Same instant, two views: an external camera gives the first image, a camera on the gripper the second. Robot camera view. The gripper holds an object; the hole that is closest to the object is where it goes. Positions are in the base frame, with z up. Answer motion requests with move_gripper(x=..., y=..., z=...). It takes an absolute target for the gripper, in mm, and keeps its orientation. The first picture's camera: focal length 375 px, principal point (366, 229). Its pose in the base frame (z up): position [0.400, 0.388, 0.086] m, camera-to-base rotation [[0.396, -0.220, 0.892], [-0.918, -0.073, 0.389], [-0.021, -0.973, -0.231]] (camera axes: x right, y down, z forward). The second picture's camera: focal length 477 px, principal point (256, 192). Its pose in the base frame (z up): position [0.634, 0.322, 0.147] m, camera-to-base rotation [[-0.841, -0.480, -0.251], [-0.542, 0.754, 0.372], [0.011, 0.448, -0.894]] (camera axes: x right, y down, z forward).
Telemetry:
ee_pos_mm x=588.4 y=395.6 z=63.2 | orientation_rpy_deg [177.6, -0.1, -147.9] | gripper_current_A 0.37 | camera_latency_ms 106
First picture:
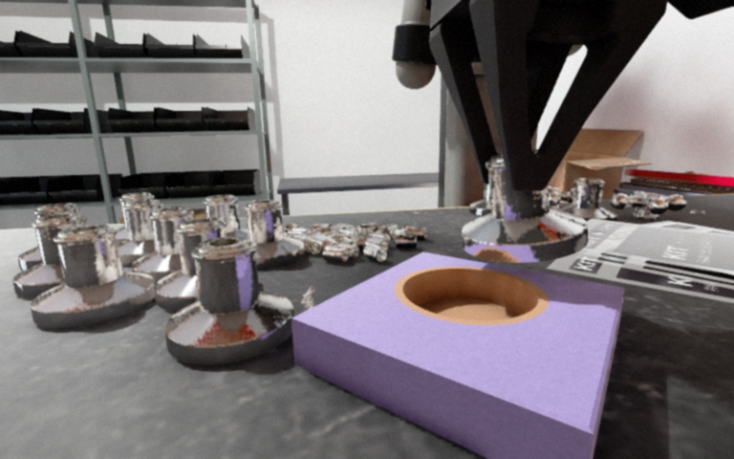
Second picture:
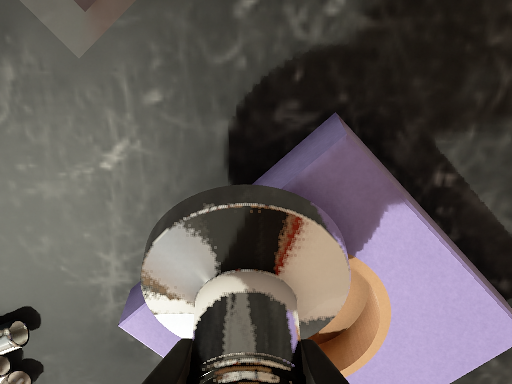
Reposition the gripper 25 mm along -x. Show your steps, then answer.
Now at x=588.4 y=395.6 z=63.2
Move by x=-25.0 y=0.0 z=0.0
x: 588.4 - 25.0 = 563.4
y: 395.6 + 0.0 = 395.6
z: 63.2 + 0.0 = 63.2
Final answer: move_gripper(x=563.4, y=395.6, z=63.2)
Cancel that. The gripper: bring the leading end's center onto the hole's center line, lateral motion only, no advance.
move_gripper(x=555.3, y=415.8, z=63.2)
